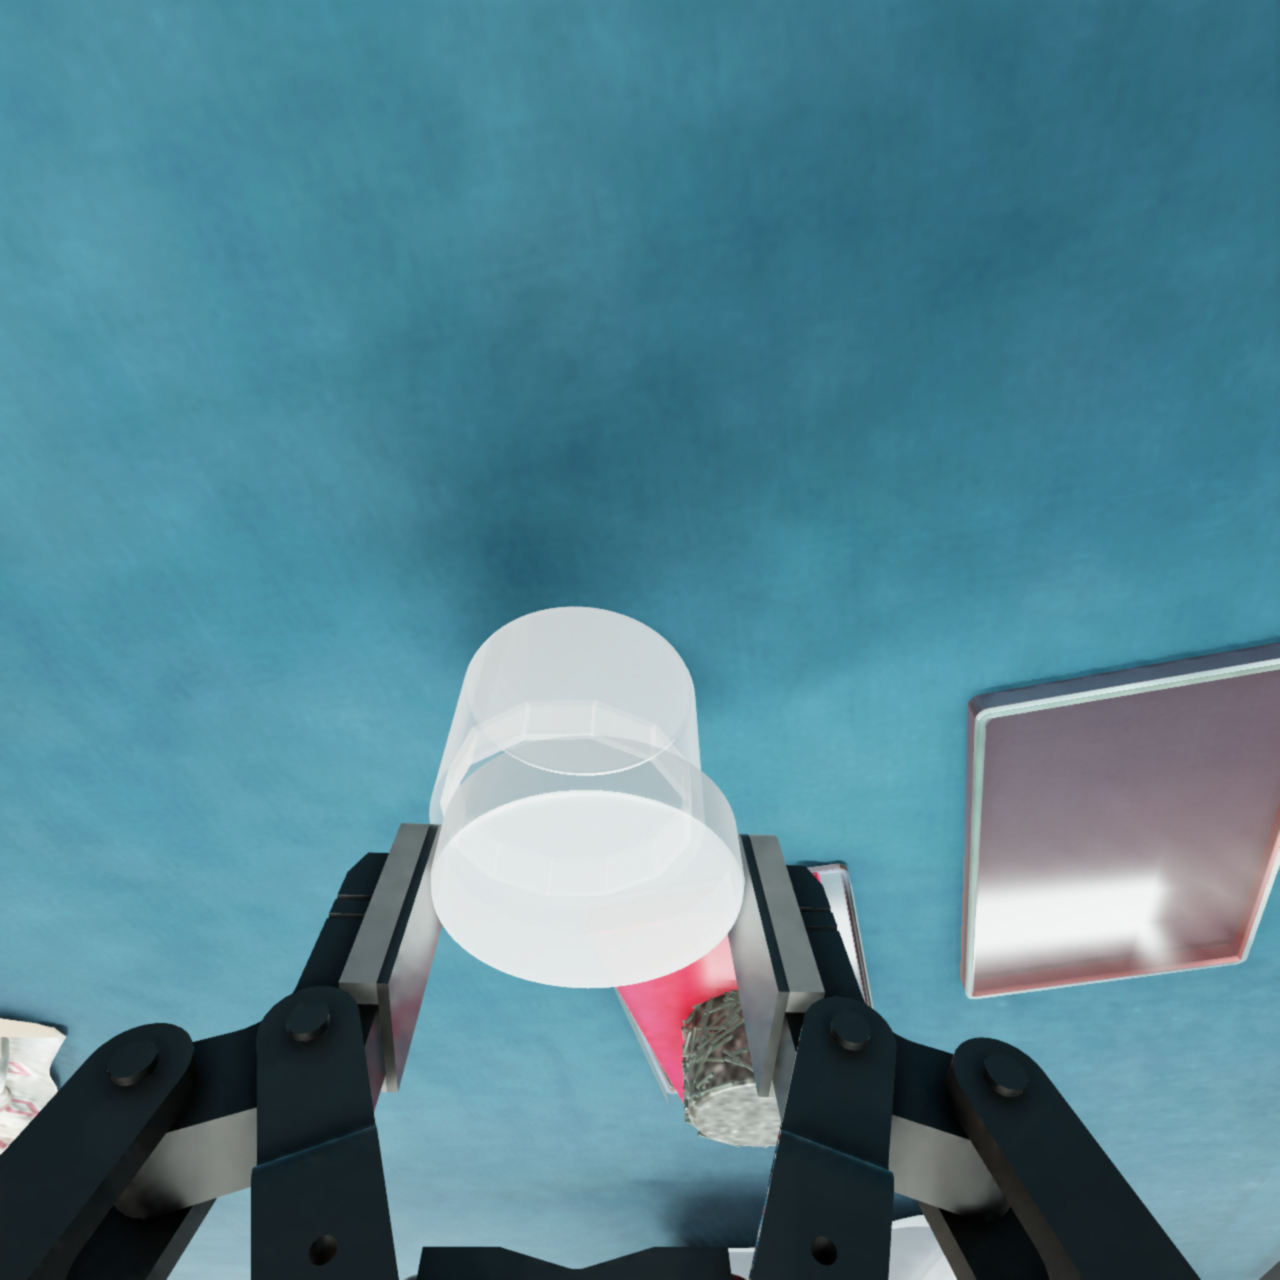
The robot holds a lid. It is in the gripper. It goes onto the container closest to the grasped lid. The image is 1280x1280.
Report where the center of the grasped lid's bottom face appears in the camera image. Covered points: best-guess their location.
(590, 845)

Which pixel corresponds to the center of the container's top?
(568, 823)

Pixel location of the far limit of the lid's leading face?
(582, 934)

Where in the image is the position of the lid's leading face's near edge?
(600, 735)

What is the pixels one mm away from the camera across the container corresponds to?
3.4

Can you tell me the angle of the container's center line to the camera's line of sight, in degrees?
51 deg

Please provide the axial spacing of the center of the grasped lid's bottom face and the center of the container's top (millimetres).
4.8 mm

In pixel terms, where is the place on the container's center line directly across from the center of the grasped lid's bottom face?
(567, 843)

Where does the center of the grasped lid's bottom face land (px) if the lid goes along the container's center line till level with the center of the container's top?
(591, 824)

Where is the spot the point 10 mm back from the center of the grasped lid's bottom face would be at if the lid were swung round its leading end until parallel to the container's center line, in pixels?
(587, 892)

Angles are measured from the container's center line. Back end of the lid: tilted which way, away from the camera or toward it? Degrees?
Toward the camera, 3°

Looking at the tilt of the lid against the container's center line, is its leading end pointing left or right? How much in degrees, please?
left, 1 deg

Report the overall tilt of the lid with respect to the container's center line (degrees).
3 deg
